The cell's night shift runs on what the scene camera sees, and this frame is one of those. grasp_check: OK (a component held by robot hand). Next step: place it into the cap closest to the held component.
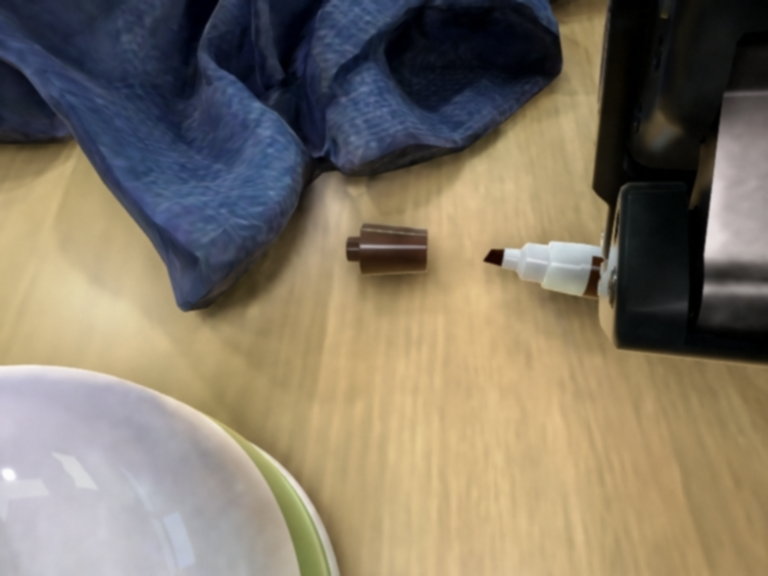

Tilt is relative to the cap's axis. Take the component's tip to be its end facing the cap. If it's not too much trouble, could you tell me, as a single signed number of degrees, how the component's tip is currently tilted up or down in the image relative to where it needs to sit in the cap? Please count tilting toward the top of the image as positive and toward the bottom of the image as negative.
+8°

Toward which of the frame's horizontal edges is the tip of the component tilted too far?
Toward the top edge

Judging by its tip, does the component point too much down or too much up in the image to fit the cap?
up

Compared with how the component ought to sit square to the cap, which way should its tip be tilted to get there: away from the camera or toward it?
Toward it

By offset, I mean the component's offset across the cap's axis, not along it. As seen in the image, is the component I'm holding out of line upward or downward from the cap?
downward

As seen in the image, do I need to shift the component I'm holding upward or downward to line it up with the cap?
upward
